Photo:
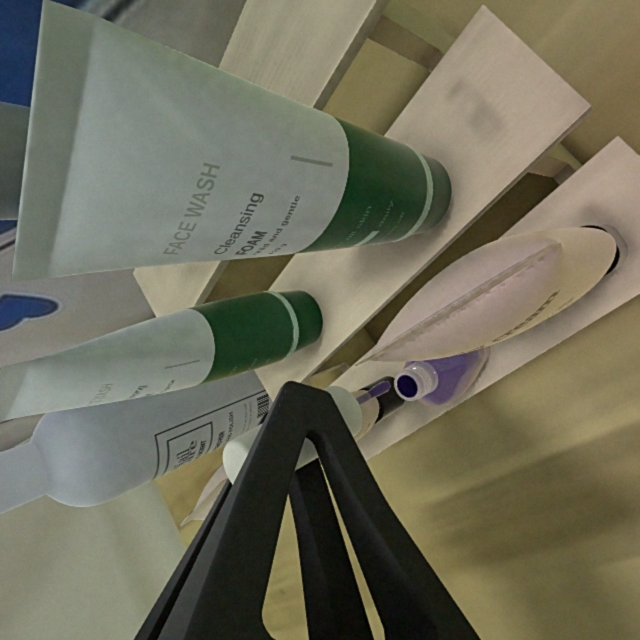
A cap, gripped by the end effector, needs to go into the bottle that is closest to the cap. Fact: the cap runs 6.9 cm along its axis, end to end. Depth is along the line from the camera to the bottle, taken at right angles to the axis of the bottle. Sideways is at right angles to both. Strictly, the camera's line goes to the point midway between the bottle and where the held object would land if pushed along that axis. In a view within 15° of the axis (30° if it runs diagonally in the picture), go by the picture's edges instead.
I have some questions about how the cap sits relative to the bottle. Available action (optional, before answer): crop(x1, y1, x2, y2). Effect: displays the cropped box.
crop(350, 320, 460, 430)
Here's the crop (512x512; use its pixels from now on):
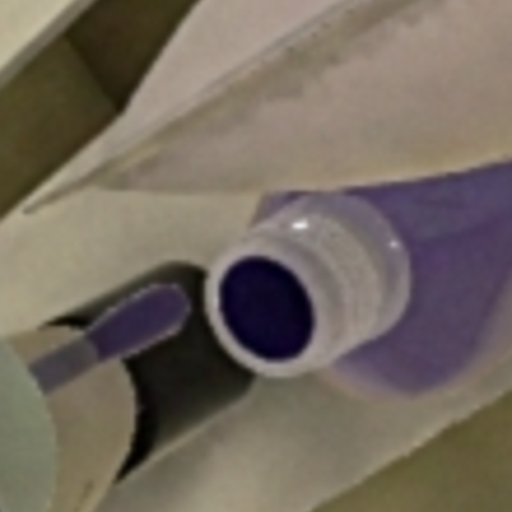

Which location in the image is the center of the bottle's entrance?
(264, 309)

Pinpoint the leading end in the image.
(173, 302)

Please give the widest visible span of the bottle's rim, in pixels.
111 px

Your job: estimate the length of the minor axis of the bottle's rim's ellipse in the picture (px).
87 px

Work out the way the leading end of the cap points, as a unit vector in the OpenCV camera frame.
[0.65, -0.19, 0.73]

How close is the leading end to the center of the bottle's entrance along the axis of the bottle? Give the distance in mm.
13.8 mm

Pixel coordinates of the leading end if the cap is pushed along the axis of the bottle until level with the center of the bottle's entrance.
(262, 253)

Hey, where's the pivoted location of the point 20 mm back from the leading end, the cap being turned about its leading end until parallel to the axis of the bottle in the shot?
(21, 386)

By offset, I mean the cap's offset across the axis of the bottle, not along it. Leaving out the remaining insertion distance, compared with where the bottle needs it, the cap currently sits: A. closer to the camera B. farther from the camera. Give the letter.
A
